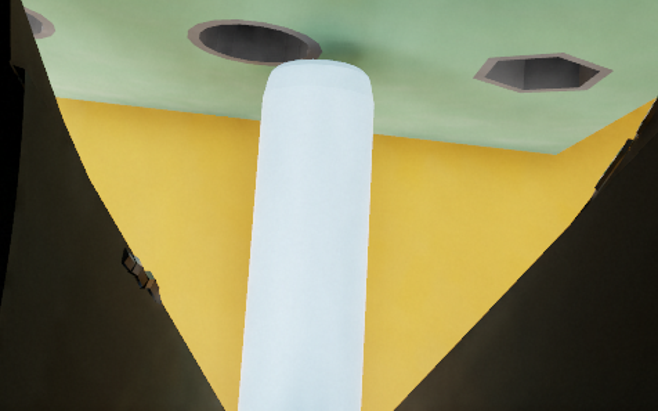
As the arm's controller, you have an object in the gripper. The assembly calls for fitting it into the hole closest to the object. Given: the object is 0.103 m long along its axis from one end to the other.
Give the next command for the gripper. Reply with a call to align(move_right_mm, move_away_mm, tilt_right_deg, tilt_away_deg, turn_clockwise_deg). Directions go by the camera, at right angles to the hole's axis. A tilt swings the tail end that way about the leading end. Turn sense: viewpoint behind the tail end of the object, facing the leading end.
align(-8.6, 3.2, -3, 0, 0)
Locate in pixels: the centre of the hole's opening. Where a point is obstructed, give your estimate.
(254, 44)
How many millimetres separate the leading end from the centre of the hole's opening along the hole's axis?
3.7 mm
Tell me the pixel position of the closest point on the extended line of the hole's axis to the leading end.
(250, 71)
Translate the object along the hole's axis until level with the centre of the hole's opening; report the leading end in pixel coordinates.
(323, 44)
